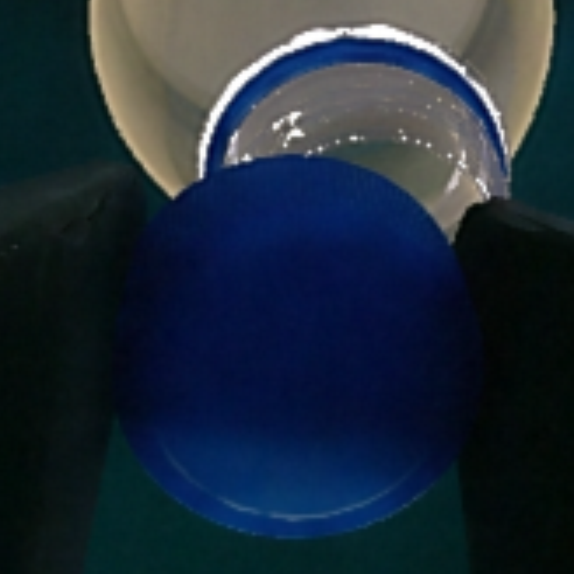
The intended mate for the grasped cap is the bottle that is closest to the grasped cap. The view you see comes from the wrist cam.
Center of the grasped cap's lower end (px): [291, 314]
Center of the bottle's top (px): [371, 249]
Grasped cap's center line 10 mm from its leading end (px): [296, 374]
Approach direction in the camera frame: [-0.01, -0.43, 0.90]
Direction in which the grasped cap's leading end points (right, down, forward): [0.01, -0.36, 0.93]
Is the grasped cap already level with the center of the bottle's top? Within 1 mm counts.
No
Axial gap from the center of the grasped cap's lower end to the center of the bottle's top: 5.7 mm
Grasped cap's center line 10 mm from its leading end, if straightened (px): [298, 382]
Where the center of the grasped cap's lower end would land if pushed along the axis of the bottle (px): [287, 279]
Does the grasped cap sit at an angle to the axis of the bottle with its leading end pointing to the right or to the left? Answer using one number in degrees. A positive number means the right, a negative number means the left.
+0.2
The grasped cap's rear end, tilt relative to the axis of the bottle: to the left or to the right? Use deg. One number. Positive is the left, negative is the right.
+0.2
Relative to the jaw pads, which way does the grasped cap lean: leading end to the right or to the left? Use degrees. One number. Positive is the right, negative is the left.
-1.8
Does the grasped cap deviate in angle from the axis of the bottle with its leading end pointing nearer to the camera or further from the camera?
Further
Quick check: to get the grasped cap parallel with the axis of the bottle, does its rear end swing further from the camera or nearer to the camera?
Further
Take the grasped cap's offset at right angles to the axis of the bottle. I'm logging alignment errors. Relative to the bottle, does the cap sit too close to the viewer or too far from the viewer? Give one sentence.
It sits too far from the viewer.
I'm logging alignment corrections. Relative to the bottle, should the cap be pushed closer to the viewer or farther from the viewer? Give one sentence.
It should be pushed closer to the viewer.
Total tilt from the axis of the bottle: 4.8 deg
